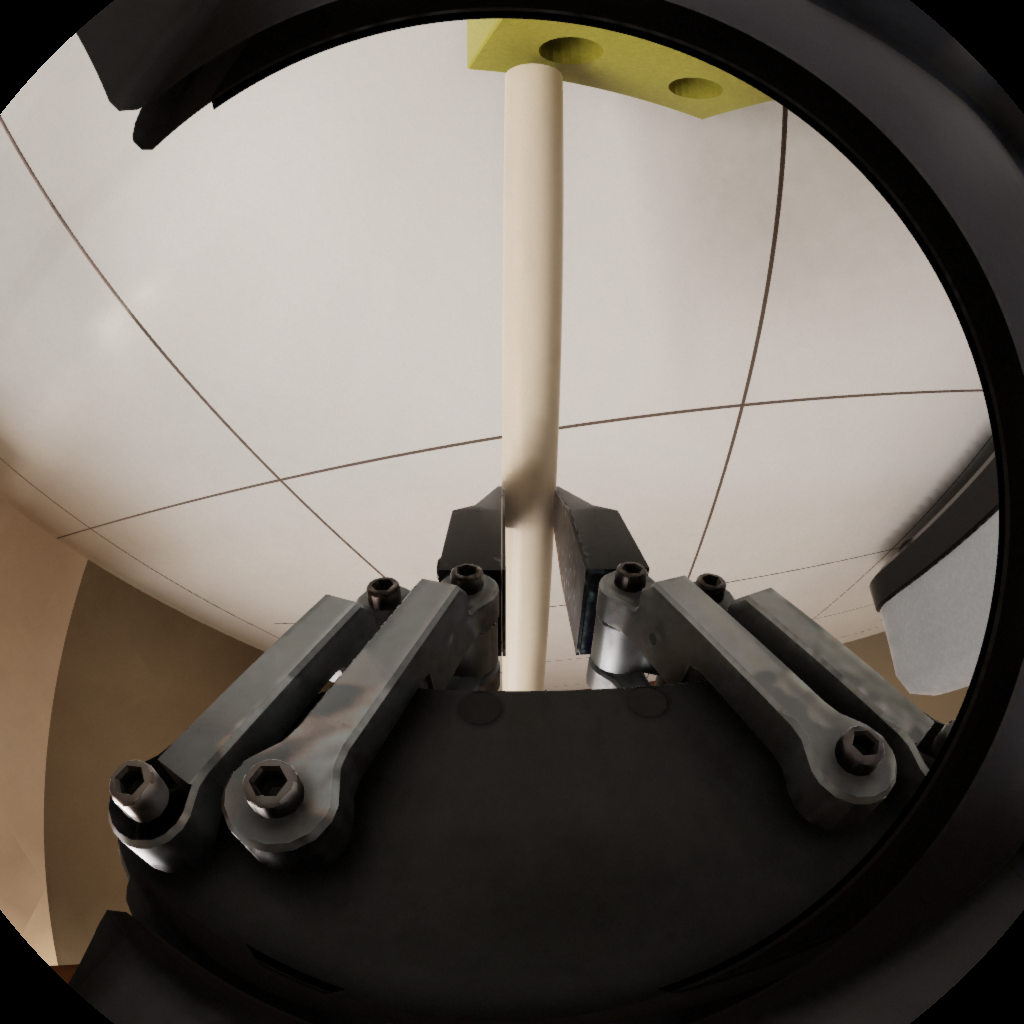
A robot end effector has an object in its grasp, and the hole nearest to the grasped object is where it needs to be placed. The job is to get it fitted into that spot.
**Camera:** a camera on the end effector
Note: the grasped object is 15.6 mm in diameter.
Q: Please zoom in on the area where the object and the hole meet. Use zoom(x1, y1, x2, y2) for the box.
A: zoom(390, 0, 680, 290)
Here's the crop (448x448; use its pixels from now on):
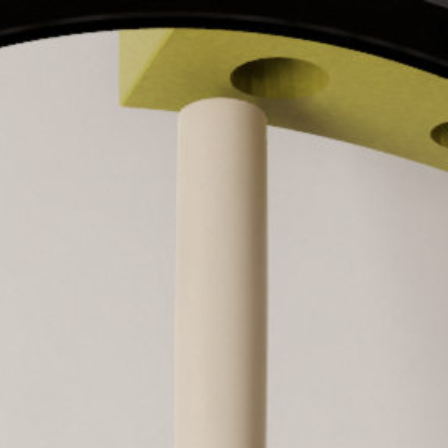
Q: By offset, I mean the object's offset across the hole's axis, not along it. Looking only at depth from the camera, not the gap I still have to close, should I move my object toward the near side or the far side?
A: Toward the near side.
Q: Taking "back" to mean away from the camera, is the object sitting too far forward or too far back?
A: too far back
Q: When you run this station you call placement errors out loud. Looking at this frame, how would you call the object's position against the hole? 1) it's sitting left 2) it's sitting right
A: 1
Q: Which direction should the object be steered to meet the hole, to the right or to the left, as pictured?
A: It should be steered to the right.
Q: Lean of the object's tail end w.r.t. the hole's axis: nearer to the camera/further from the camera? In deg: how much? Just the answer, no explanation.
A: nearer, 6 degrees
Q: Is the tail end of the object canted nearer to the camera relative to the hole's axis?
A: yes
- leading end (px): (222,119)
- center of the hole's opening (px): (279,79)
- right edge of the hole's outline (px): (329,81)
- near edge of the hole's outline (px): (280,57)
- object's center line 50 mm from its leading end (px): (221,358)
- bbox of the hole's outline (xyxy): [229, 57, 329, 99]
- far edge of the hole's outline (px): (278,99)
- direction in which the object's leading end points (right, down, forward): [0.01, -0.92, -0.40]
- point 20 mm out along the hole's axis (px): (283,166)
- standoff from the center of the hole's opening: 8.6 mm
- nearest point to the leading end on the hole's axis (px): (281,115)
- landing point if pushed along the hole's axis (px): (220,83)
